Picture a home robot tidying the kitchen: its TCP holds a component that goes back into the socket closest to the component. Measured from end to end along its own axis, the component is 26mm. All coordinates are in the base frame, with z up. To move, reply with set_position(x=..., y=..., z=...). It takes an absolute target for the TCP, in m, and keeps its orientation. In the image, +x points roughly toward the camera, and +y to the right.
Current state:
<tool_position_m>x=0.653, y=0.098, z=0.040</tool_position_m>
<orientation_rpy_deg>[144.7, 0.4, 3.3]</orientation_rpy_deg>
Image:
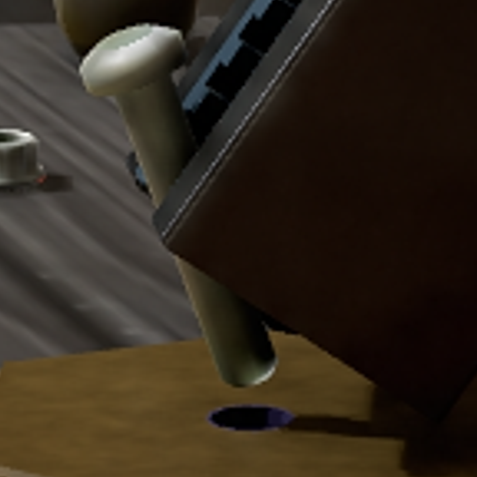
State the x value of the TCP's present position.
0.653
